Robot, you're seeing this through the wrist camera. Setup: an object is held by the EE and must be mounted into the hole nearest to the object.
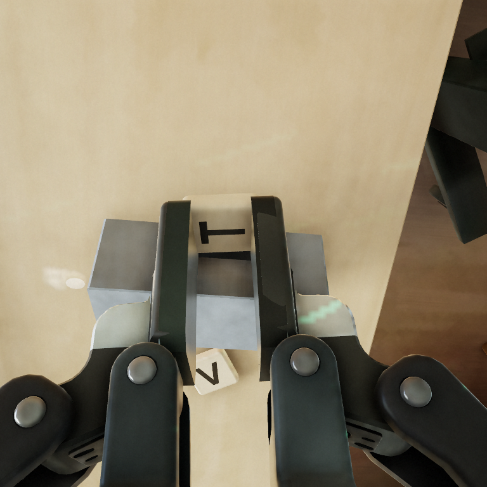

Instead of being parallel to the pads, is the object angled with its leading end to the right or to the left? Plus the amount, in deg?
0°

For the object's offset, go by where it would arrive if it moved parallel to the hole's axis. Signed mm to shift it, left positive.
1.4 mm

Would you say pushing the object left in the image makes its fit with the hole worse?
No

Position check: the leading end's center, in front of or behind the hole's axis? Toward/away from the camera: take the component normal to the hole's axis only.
in front

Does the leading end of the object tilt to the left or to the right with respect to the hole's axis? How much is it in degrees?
7° right

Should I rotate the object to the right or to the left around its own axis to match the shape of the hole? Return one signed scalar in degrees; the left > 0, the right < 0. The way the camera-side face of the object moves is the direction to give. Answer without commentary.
3

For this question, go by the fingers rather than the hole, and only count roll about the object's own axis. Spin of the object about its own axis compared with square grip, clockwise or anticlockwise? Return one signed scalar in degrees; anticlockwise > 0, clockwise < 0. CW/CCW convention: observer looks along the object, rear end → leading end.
0

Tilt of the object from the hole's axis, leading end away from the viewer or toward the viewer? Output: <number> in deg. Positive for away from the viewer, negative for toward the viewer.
1

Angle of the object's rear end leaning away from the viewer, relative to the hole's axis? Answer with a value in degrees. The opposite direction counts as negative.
-1

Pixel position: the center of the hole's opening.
(218, 248)

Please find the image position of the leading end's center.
(223, 247)

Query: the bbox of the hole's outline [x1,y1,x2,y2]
[179, 236, 255, 261]

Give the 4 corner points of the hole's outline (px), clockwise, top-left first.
(181, 236), (255, 241), (255, 261), (179, 255)

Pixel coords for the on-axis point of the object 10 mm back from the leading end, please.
(222, 223)

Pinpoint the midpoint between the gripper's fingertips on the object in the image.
(222, 222)

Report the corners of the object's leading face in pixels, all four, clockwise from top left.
(189, 242), (257, 239), (258, 252), (189, 254)

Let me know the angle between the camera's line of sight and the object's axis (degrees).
37

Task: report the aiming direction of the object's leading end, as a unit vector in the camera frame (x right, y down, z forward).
[0.00, 0.60, 0.80]

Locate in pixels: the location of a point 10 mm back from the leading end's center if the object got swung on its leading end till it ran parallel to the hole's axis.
(226, 223)
